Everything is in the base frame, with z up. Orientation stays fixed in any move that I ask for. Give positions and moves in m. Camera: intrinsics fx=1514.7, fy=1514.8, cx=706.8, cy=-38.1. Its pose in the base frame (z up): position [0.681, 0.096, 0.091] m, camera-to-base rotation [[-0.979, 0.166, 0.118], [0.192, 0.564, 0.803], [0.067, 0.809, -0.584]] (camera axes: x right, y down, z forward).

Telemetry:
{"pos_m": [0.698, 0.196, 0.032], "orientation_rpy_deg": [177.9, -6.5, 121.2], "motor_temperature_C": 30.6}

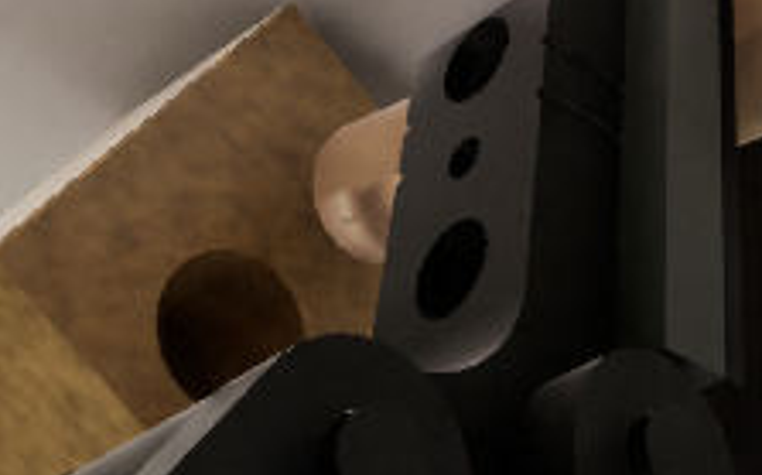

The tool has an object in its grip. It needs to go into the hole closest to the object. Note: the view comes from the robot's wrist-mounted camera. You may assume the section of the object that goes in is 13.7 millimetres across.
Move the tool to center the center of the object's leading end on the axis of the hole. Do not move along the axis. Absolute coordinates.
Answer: [0.703, 0.188, 0.046]
